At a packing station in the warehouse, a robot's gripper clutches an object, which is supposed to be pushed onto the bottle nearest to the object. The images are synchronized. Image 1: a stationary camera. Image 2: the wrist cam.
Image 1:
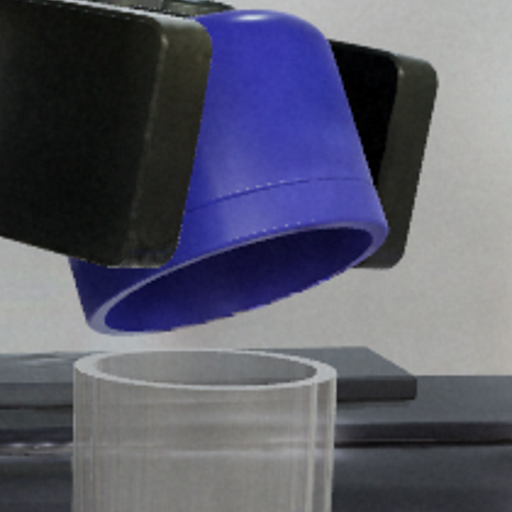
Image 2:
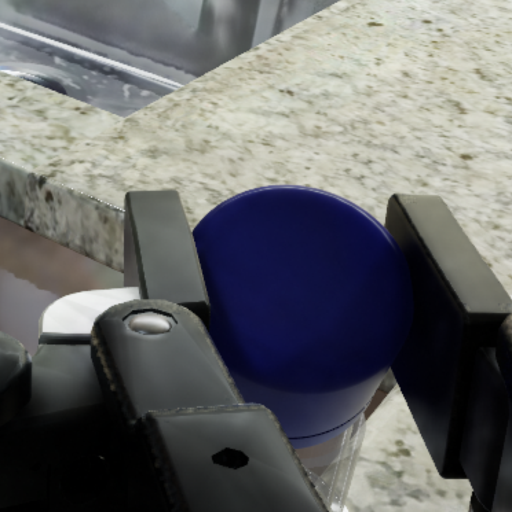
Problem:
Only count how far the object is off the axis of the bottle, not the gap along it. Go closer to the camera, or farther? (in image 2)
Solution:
Closer.

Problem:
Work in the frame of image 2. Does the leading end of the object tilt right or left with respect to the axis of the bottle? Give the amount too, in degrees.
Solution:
Left, 3.8°

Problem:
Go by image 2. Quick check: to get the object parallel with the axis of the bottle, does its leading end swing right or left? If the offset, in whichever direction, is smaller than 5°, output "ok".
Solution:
ok

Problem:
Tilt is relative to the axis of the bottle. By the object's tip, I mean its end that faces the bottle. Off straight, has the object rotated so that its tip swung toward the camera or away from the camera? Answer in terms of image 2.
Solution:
Away from the camera

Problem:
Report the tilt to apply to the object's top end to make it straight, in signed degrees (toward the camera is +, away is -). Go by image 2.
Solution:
-27.1°

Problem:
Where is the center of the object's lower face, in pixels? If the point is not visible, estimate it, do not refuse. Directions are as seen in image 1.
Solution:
(238, 281)

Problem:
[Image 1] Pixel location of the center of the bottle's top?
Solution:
(205, 367)

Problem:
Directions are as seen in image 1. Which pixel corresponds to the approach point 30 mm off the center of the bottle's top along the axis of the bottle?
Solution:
(215, 49)

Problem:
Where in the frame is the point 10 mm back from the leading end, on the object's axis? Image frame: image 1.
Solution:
(207, 184)

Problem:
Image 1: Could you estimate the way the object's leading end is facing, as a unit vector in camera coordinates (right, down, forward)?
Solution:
[0.28, 0.95, -0.16]

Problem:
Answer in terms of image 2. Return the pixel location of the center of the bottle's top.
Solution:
(276, 407)

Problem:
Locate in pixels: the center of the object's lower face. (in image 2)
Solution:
(272, 350)

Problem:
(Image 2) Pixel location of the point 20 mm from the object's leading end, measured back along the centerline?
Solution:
(297, 280)

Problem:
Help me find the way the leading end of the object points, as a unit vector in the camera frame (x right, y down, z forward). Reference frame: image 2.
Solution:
[-0.01, 0.55, 0.84]

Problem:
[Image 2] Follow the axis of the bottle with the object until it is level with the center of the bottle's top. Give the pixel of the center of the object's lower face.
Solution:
(262, 397)

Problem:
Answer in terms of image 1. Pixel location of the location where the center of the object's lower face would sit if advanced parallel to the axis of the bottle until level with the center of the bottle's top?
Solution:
(234, 368)
